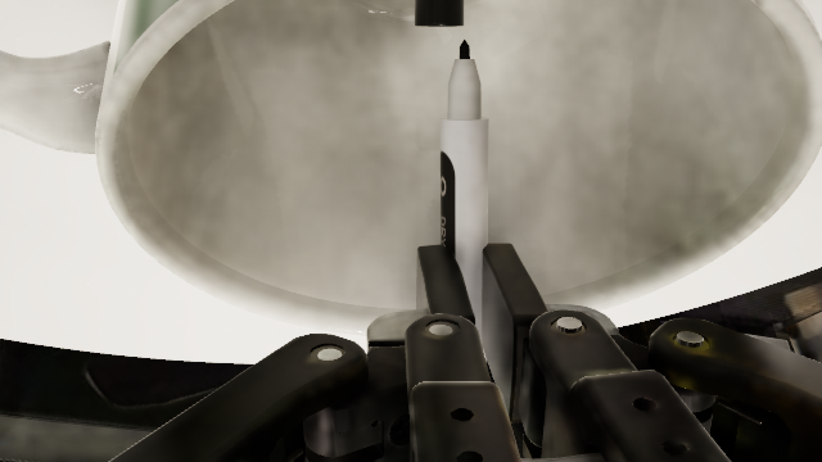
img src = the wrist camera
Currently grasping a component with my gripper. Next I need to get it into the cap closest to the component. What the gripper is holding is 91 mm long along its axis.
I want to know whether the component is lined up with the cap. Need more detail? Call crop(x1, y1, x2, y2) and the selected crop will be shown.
crop(390, 0, 580, 190)
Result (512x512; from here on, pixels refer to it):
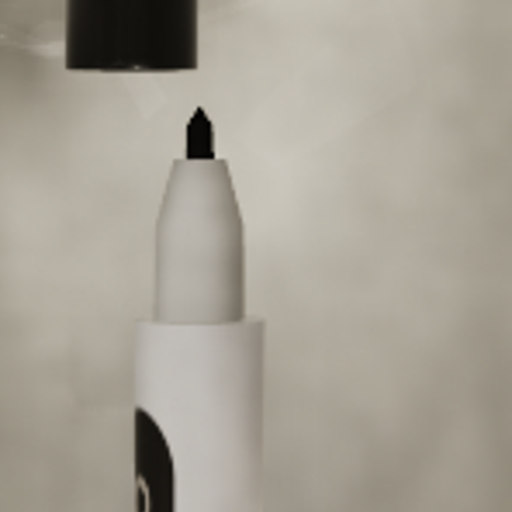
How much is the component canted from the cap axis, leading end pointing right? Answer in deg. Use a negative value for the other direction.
-1
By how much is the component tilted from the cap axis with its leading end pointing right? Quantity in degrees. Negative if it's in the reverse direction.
-1
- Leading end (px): x=199, y=104
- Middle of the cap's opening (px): x=131, y=71
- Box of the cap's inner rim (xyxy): [83, 70, 179, 71]
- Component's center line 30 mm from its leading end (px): x=198, y=499
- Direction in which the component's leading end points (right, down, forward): [-0.01, -0.98, -0.22]
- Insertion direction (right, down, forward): [0.00, -0.97, -0.24]
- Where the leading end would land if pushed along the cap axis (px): x=200, y=70
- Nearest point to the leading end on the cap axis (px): x=131, y=104
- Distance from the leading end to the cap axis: 6.1 mm
